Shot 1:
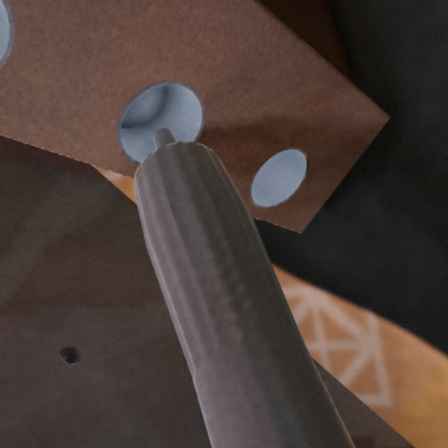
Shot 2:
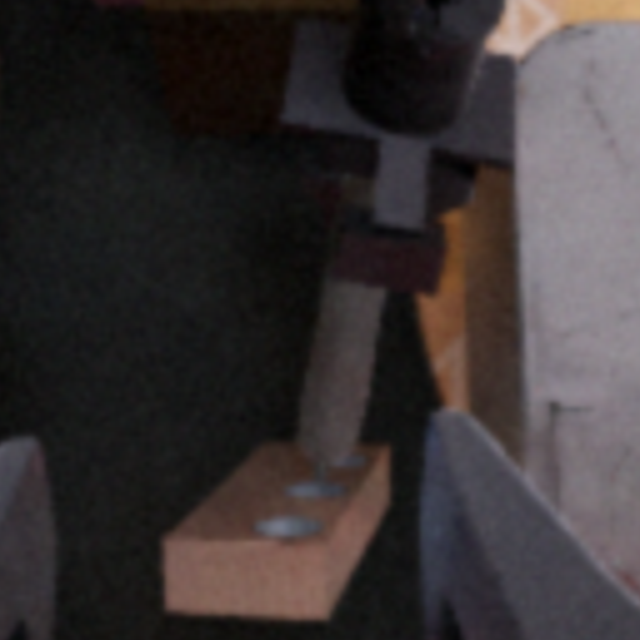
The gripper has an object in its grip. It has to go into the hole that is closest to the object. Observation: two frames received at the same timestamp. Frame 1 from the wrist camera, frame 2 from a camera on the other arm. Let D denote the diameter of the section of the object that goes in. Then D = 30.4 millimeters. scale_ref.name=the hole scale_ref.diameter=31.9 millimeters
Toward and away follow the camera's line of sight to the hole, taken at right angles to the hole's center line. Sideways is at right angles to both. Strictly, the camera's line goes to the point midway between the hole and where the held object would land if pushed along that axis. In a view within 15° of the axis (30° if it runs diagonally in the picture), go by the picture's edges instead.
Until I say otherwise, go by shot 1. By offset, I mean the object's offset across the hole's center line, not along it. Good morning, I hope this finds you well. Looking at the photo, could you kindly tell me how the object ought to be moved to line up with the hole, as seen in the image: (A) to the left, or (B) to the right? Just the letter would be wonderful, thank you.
B
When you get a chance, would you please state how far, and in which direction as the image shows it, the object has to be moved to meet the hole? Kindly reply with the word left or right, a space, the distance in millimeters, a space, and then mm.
right 2.3 mm
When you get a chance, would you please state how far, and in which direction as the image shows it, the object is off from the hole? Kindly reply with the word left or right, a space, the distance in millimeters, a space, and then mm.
left 2.3 mm
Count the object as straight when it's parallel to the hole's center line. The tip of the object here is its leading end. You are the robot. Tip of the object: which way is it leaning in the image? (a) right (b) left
a
